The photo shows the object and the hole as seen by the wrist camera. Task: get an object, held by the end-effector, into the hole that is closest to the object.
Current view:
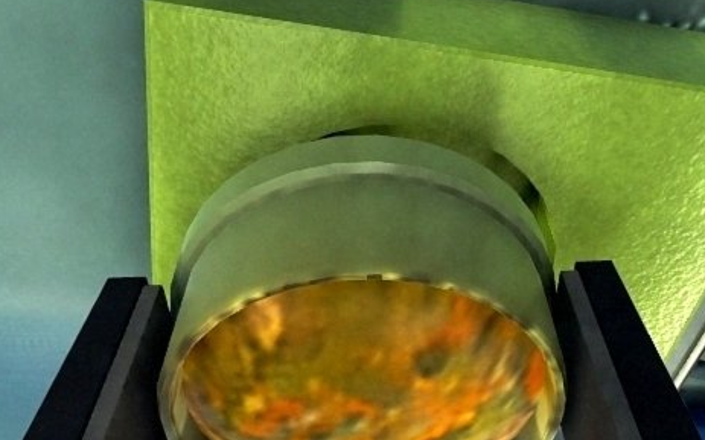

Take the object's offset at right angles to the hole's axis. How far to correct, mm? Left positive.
-5.4 mm
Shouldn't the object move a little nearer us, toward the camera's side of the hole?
No
